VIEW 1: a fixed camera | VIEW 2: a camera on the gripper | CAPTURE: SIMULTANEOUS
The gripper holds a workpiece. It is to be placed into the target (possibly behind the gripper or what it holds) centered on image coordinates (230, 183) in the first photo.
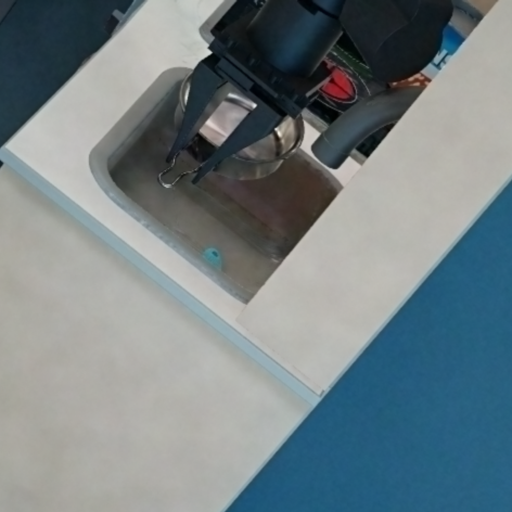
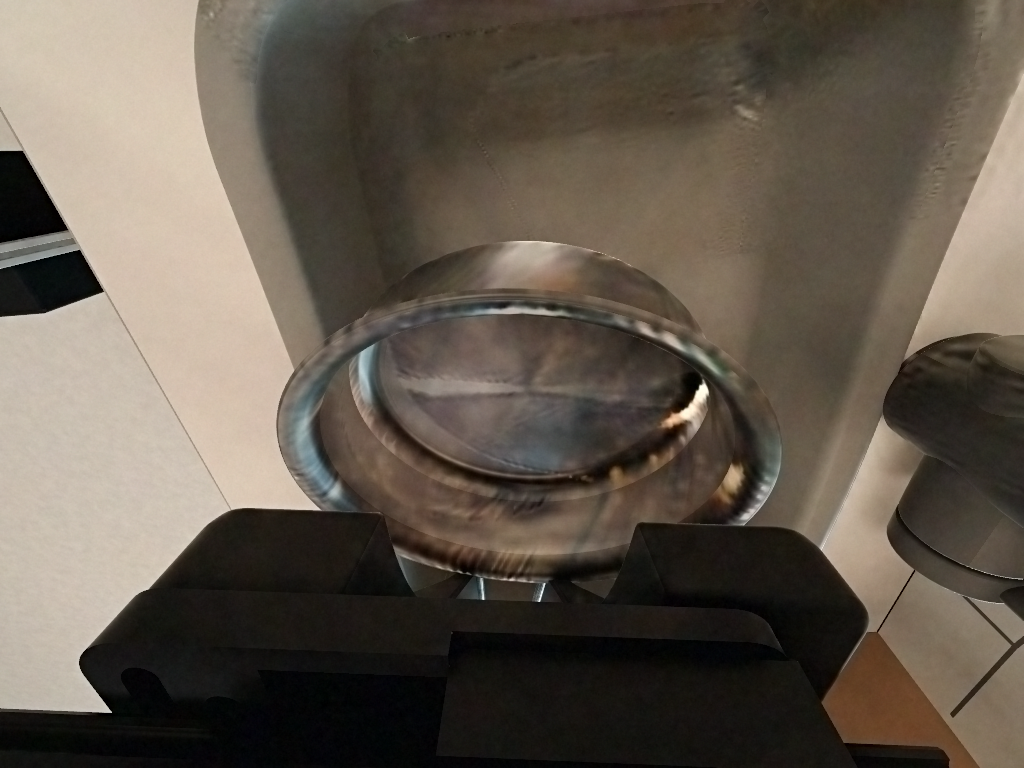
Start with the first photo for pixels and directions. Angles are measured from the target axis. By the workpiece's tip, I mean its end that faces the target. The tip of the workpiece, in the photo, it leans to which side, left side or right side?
right

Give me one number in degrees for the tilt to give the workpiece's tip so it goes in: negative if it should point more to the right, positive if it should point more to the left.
+6°

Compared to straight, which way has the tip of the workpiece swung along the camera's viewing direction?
Away from the camera

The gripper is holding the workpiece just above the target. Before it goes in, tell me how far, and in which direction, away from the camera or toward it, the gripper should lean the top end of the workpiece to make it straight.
15 degrees, away from the camera

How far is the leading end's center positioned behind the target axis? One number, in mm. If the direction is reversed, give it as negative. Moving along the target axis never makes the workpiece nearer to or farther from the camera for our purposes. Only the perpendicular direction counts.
21

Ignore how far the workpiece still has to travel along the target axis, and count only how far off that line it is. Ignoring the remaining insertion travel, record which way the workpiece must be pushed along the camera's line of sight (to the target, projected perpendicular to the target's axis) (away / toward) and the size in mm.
Toward, 21 mm
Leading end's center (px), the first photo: (227, 139)
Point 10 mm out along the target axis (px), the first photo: (237, 174)
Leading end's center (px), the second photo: (526, 390)
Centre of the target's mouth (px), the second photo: (598, 417)
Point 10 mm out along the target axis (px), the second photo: (604, 436)
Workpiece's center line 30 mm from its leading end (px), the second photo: (517, 492)
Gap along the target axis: 16 mm
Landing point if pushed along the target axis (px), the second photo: (524, 362)
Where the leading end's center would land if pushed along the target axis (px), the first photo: (215, 154)

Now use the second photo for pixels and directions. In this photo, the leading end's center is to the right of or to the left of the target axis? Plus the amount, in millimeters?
Left, 19 mm
